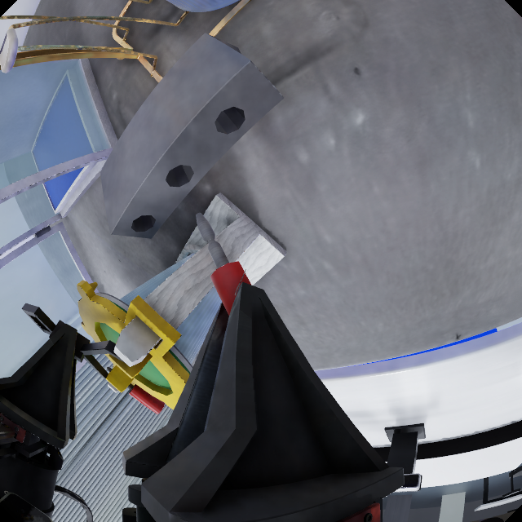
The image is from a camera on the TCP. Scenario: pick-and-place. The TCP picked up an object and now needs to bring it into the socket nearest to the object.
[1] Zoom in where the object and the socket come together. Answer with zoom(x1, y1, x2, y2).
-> zoom(110, 120, 310, 320)
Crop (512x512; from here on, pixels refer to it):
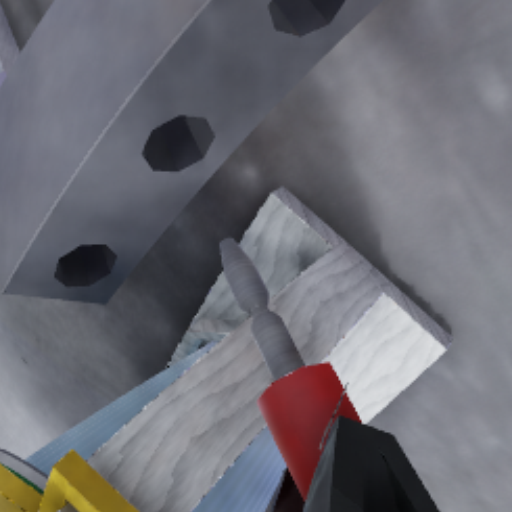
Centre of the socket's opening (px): (178, 144)
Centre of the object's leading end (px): (225, 241)
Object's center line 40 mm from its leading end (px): (316, 425)
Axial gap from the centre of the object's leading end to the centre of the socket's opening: 26 mm
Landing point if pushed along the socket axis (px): (184, 151)
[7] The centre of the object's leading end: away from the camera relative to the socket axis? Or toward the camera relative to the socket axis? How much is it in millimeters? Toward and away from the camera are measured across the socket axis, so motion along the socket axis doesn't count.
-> Away, 3 mm
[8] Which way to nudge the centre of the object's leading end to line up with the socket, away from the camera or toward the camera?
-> Toward
